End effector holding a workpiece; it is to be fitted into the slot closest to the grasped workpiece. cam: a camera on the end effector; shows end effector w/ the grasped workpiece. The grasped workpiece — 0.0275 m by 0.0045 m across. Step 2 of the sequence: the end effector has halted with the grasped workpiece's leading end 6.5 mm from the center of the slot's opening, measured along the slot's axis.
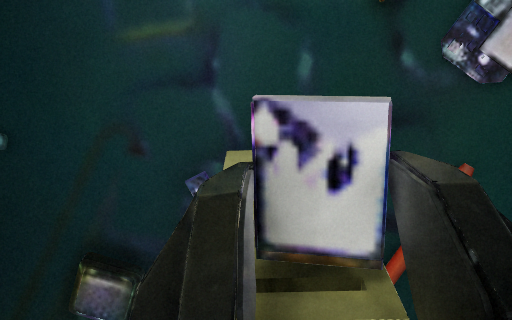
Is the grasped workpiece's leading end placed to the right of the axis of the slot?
yes
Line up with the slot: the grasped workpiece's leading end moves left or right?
left
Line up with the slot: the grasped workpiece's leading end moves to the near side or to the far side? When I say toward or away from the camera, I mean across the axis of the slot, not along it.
far side
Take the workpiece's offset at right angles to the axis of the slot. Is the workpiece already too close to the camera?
Yes
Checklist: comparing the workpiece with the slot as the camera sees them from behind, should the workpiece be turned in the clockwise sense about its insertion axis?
No
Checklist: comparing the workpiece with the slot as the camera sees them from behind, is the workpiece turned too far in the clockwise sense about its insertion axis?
Yes
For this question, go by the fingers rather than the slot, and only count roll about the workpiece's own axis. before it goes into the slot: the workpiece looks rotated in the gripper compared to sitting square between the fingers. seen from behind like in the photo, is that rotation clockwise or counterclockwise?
clockwise
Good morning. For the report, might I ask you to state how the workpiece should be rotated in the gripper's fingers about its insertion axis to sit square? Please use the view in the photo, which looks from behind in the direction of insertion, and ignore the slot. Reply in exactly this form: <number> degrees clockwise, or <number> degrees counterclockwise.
11.5 degrees counterclockwise
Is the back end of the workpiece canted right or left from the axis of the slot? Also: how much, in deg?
0.1 degrees right
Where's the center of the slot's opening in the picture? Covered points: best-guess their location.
x=300, y=284
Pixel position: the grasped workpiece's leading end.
x=318, y=260
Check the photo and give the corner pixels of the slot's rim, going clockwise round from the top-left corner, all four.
x=236, y=279, x=362, y=276, x=367, y=290, x=235, y=293
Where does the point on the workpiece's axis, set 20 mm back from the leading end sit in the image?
x=319, y=174
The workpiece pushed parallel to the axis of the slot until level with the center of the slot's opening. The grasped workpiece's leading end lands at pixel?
x=318, y=286
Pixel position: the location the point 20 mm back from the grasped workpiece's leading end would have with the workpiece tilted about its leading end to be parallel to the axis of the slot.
x=319, y=174
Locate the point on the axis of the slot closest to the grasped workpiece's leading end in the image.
x=300, y=258
